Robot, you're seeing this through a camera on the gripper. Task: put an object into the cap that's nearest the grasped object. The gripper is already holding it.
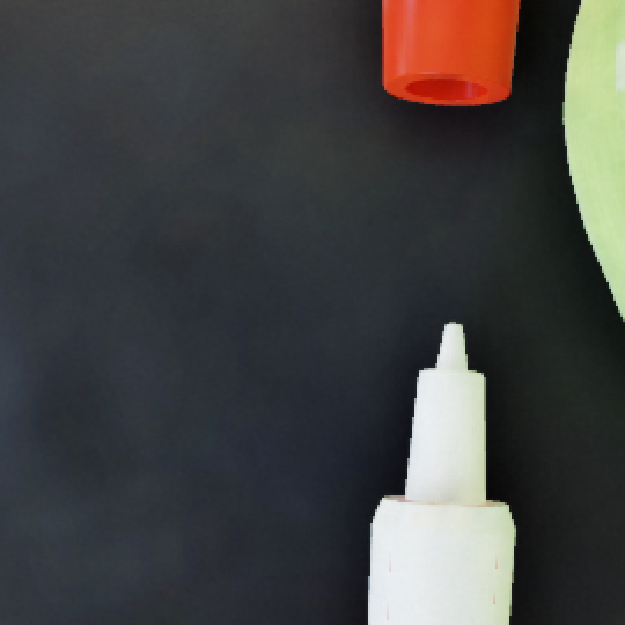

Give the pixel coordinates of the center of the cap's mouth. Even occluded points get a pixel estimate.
[447, 90]
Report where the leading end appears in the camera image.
[454, 324]
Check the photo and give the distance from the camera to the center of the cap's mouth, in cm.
12.1 cm
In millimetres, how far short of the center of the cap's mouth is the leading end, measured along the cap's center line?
30.8 mm
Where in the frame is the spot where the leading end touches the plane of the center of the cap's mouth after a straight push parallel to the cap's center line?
[465, 86]
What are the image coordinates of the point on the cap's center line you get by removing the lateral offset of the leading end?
[435, 323]
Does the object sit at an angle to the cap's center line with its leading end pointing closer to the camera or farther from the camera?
farther
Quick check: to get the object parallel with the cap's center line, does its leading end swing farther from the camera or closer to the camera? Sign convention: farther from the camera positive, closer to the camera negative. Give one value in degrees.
-7
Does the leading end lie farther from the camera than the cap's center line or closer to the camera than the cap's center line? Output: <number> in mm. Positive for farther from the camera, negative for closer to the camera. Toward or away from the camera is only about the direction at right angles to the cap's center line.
-2.4
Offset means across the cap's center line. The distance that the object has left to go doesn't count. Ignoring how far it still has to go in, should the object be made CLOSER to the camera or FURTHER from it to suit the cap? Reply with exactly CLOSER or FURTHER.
FURTHER
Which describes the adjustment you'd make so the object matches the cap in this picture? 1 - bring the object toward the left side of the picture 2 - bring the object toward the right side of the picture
1
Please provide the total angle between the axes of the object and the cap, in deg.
7
